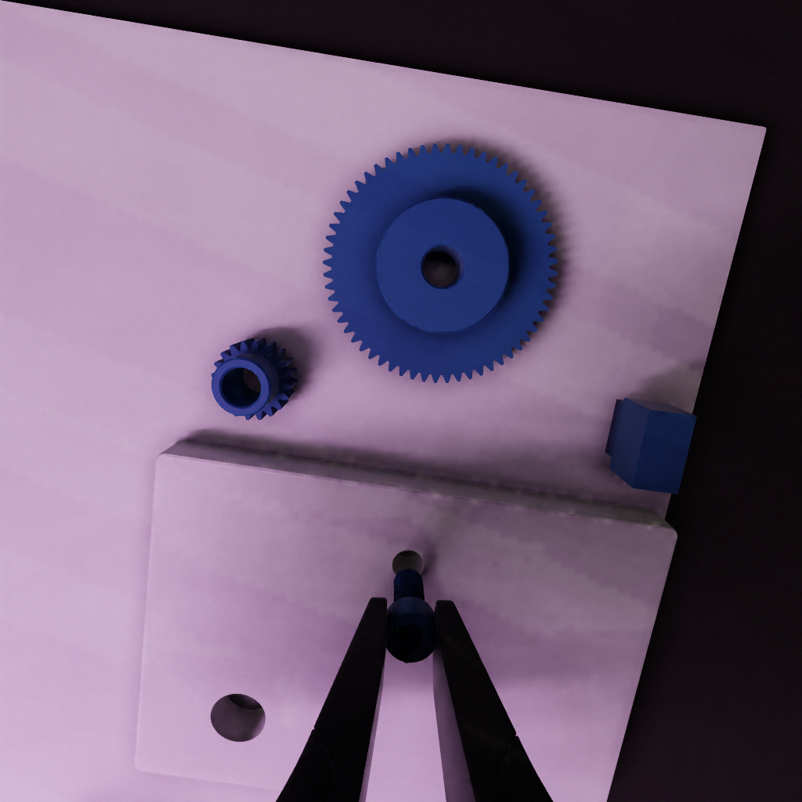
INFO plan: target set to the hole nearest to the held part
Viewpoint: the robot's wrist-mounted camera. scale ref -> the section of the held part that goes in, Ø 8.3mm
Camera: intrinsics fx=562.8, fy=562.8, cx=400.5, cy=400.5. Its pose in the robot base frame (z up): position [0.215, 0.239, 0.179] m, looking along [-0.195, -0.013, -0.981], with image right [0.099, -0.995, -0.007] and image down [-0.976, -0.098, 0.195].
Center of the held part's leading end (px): (408, 581)
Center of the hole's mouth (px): (408, 565)
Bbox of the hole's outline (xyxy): [392, 550, 423, 579]
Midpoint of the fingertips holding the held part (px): (406, 609)
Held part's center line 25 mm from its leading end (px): (409, 629)
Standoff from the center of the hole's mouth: 0.40 cm

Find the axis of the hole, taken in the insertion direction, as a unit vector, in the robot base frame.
[0.00, 0.00, -1.00]

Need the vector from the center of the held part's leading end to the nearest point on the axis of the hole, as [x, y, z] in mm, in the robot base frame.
[3.0, 0.3, 0.0]

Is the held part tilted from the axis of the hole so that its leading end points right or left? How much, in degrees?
Left, 1°

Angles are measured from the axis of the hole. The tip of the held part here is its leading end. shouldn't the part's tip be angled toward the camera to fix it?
yes

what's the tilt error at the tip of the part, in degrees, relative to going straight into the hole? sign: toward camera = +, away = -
-3°

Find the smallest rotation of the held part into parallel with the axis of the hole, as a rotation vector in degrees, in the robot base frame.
[0, -3, 0]

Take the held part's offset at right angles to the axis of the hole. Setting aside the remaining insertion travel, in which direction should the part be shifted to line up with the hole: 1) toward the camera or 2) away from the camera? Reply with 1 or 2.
1
